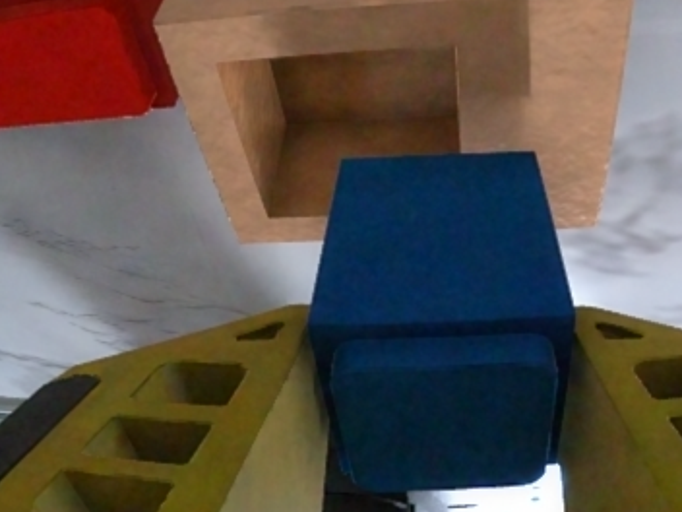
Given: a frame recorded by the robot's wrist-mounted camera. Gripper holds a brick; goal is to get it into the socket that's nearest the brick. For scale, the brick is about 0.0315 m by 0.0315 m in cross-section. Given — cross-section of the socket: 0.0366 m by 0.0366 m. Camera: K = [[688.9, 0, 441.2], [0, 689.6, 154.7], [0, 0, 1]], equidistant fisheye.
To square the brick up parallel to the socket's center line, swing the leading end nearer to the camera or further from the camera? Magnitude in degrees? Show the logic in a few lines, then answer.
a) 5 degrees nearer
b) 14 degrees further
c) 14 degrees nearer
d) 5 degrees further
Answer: If it were straight, the brick would be seen about 51° from end-on
It's seen about 37° from end-on
Its back end leans 51 - 37 = 14° nearer to the camera, so its leading end points further from the camera
Final answer: c

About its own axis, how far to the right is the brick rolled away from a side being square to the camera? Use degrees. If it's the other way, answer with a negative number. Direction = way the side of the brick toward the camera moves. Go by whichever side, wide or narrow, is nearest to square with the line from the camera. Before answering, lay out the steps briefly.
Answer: Across its leading end, its midline runs from (350, 235) to (532, 228)
Square to the camera, that would run from (350, 234) to (532, 230)
So it's rolled about 1° to the left
Final answer: -1

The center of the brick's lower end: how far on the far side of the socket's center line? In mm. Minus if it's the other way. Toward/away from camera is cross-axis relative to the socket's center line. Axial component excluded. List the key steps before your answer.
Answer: Leading end at (441, 232), socket at (349, 142)
Gap along the axis ≈ 7.1 mm
Pushed straight in, it lands at (440, 201)
Its miss has a component of 56.6 px further from the camera
Scale that way ≈ 4.03 px/mm
Offset = 56.6 / 4.03 = 14.0 mm
Final answer: 14.0
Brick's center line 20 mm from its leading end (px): (443, 312)
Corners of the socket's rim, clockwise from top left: (214, 62), (456, 45), (464, 209), (268, 218)
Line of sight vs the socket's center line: 44 degrees
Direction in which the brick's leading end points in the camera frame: [-0.01, -0.50, 0.86]
